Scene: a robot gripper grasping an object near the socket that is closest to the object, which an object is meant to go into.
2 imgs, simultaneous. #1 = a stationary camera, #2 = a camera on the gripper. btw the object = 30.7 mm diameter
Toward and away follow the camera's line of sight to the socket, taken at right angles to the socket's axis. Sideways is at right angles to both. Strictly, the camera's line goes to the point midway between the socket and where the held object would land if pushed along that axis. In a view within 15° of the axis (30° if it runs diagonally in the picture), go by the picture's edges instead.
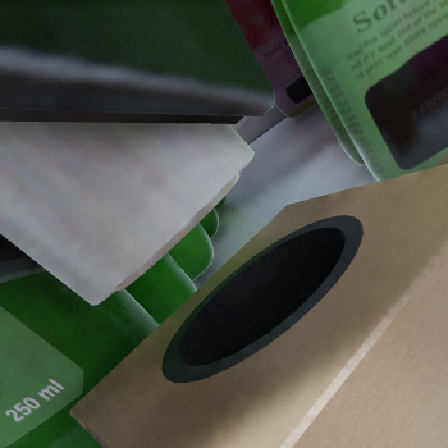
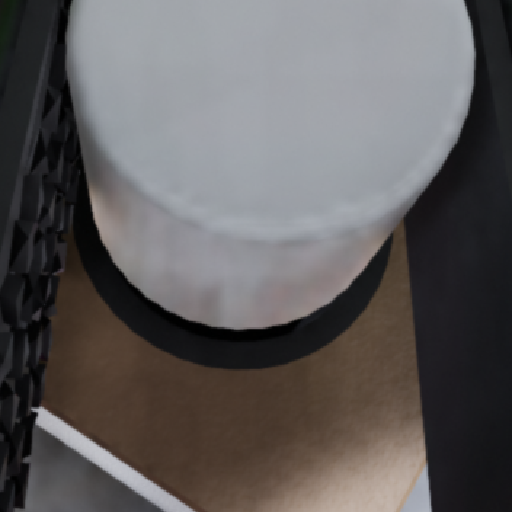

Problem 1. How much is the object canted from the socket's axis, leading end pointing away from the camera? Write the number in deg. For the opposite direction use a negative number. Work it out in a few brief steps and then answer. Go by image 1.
If it were straight, the object would be seen about 82° from end-on
It's seen about 87° from end-on
Its tail end leans 87 - 82 = 5° away from the camera, so its leading end points toward the camera
Final answer: -5

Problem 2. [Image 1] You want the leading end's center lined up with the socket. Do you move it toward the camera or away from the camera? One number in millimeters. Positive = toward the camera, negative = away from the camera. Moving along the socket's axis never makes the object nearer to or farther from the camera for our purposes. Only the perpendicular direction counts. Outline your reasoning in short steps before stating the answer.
Image 1: leading end at x=180, y=232, socket at x=259, y=290
Image 2: leading end at x=239, y=184, socket at x=237, y=204
Let g be the gap along the axis, d the offset away from image 1's camera, and s the offset to the right in image 1
s ≈ -3.1 mm
In image 1 it looks 13.0 mm out along the axis: 0.95 g + 0.3 d + 0.01 s = 13.0
In image 2 it looks -1.0 mm across the axis (right is positive): -0.94 d + 0.34 s = -1.0
Solving: g = 13.7 mm, d = -0.1 mm
Final answer: -0.1

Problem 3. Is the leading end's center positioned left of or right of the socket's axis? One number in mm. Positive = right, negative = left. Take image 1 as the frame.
-3.1

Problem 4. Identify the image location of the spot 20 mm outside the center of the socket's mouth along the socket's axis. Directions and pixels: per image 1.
x=164, y=179

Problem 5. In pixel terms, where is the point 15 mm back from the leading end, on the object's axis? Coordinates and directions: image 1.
x=84, y=140

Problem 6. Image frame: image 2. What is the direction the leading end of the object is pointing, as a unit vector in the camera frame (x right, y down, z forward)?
[-0.08, 0.28, 0.96]

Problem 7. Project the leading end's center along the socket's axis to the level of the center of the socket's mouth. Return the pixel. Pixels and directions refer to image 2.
x=217, y=219

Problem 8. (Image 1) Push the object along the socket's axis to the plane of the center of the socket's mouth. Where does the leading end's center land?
x=244, y=303

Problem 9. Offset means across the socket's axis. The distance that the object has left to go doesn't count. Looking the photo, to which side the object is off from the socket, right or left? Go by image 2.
Left
